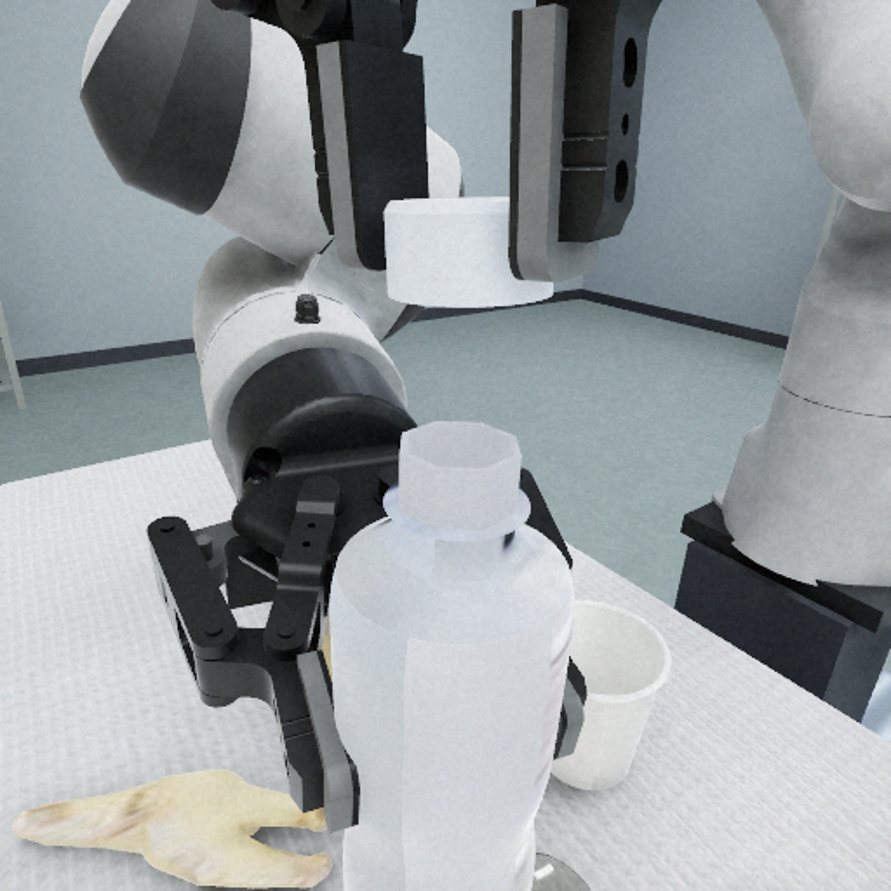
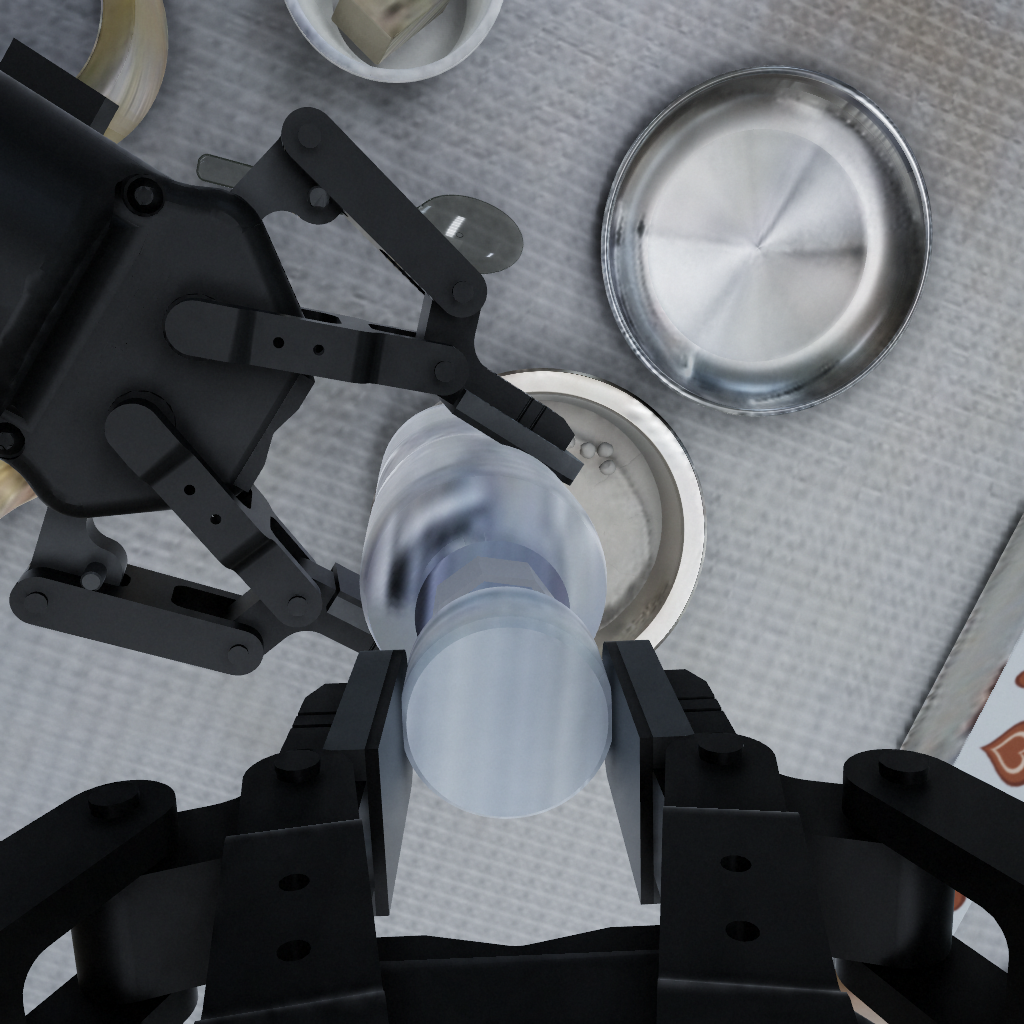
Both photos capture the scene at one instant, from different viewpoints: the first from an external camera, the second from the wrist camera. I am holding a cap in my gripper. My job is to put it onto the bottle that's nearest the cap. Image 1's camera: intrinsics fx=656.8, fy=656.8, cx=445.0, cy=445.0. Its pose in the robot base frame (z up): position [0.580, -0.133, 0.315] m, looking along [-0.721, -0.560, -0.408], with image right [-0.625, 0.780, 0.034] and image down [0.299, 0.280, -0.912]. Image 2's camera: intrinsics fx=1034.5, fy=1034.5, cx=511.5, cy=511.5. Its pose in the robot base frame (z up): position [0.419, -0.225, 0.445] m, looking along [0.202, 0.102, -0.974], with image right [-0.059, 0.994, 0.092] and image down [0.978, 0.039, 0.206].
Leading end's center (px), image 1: (470, 292)
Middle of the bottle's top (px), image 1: (459, 443)
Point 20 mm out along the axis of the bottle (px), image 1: (464, 348)
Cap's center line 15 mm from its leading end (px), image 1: (469, 209)
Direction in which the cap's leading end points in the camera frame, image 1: [0.02, 0.93, 0.38]
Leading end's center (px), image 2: (505, 681)
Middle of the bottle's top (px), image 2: (498, 638)
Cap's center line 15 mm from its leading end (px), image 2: (507, 719)
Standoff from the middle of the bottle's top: 30.1 mm
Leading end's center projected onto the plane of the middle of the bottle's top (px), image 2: (491, 622)
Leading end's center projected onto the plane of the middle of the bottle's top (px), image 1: (463, 437)
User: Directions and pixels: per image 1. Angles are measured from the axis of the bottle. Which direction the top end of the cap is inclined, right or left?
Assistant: It is inclined to the left.
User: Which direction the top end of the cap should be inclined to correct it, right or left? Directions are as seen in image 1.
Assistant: It should be inclined to the right.
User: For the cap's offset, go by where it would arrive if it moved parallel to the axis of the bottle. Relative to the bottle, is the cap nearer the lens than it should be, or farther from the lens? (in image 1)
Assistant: Farther
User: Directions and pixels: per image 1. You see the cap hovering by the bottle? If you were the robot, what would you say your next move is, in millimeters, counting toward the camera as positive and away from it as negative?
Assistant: +3.4 mm
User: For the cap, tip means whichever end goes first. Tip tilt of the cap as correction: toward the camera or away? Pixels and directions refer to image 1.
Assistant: As correction, the tip should be tilted 2° away from the camera.
